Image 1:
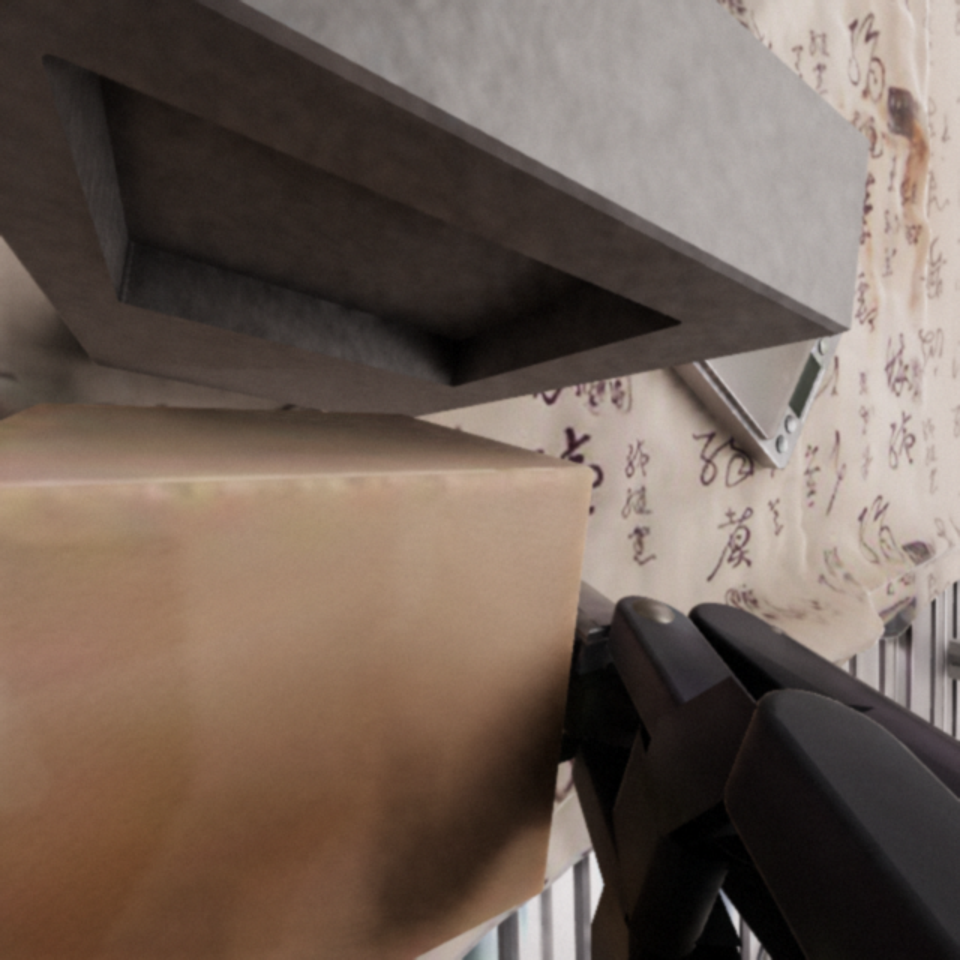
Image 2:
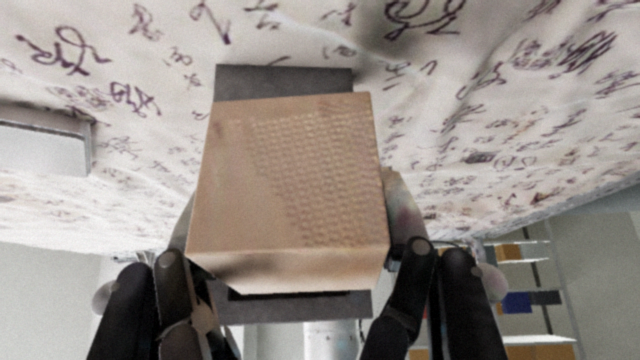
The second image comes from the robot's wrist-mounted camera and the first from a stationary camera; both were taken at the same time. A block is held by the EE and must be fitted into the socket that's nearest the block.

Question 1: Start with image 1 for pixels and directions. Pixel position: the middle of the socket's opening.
(360, 311)
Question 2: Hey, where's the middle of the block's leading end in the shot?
(277, 429)
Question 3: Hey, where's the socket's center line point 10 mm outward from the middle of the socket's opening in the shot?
(350, 381)
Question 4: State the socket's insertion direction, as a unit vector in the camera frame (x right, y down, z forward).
[0.13, -0.99, 0.05]
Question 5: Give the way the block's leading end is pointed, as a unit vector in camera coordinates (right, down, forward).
[0.08, -0.98, -0.20]
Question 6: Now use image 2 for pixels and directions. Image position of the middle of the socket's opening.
(289, 237)
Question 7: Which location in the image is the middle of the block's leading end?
(307, 228)
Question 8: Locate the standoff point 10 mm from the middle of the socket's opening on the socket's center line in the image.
(289, 234)
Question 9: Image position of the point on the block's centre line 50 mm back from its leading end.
(291, 176)
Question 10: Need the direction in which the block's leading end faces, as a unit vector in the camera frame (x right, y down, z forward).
[0.07, 0.49, 0.87]
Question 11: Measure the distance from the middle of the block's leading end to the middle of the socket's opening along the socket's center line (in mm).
18.4 mm
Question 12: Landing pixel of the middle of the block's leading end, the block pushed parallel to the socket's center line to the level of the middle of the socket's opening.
(304, 234)
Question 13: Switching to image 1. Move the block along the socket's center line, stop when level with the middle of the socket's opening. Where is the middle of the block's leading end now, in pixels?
(297, 295)
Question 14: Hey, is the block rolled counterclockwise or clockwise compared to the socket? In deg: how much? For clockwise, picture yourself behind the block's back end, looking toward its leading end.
Clockwise, 1.2 degrees
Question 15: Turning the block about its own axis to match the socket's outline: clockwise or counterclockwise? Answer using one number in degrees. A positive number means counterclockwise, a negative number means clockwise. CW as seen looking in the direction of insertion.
1.2
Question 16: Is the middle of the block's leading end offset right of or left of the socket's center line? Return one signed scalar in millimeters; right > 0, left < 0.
-8.4
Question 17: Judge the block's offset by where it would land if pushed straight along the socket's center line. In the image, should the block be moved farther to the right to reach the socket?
Yes
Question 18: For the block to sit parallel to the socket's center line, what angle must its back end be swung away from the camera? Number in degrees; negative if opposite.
-12.5
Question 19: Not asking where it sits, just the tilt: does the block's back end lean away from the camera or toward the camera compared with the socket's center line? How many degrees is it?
Away, 12.5 degrees
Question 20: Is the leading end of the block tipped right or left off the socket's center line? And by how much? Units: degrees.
Left, 7.2 degrees
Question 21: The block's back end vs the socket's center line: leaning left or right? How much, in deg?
Right, 7.2 degrees
